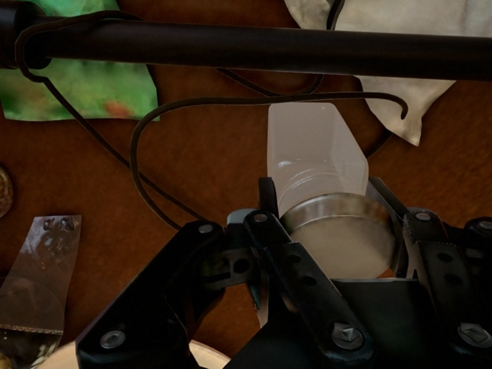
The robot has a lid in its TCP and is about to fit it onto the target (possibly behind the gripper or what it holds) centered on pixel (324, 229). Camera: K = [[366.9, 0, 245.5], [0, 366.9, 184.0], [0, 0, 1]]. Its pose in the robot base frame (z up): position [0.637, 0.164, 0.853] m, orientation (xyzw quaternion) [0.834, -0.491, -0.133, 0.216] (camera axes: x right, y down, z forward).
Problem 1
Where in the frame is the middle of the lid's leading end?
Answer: (331, 234)

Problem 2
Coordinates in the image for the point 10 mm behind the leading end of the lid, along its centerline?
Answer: (335, 255)

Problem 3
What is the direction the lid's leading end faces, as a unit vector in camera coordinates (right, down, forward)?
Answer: [0.01, -0.66, 0.75]

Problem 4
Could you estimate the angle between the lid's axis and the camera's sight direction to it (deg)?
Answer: 50

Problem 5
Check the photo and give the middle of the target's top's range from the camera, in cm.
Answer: 15.1 cm

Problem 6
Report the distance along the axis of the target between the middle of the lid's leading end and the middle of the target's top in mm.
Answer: 6.2 mm

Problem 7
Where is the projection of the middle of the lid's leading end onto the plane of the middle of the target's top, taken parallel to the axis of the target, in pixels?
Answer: (328, 225)

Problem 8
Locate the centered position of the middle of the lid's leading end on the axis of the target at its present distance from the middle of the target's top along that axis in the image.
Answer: (327, 239)

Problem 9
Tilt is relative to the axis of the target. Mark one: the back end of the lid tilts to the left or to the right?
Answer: left

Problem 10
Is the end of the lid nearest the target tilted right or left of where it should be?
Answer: right

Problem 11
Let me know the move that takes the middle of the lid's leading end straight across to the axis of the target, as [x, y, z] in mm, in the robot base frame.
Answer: [-2.4, -0.1, 0.0]

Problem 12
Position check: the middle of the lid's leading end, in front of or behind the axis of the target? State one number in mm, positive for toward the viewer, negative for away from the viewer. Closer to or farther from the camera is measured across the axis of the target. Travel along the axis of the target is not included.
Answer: 1.7

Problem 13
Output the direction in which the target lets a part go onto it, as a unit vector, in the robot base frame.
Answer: [0.00, 0.00, -1.00]

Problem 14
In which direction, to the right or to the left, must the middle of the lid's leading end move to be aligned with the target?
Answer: Left

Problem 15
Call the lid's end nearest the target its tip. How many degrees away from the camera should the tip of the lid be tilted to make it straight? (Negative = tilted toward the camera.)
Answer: 11°

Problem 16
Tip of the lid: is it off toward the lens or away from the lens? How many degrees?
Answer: Toward the lens, 11°

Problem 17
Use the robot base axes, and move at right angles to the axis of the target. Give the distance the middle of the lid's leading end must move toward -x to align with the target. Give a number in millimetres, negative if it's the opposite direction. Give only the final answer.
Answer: 2.4

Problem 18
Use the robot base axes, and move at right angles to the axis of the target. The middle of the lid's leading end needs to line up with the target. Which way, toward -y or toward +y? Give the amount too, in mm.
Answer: 0.1 mm -y
